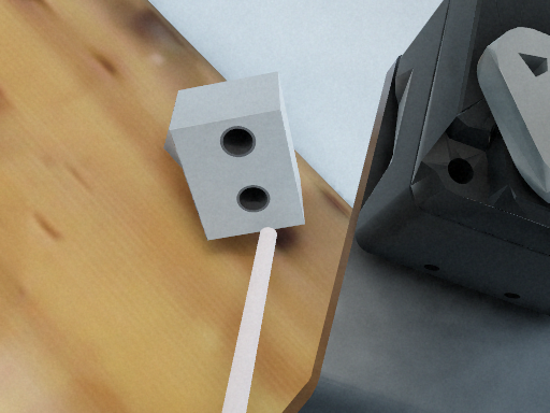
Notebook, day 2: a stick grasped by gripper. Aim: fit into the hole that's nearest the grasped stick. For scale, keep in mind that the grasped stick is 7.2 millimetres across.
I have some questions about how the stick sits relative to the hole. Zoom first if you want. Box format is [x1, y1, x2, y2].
[200, 160, 320, 280]
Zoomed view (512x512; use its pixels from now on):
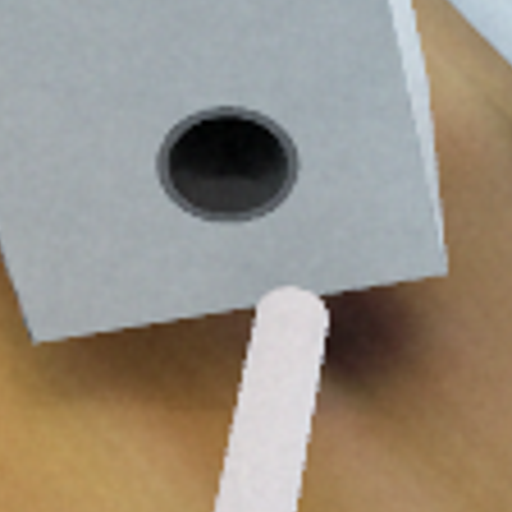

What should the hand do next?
Swing the stick's back end 8° right, pivoting on its leading end. Shift the stick 7 mm left. Then push it straight in.

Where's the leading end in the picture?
(293, 313)

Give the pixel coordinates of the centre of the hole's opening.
(228, 166)

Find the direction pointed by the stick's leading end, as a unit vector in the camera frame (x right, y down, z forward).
[0.11, -0.58, 0.81]

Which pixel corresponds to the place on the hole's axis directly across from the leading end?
(226, 326)

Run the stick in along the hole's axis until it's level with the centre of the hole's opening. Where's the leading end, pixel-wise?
(289, 153)

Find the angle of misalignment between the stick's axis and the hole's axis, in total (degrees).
8
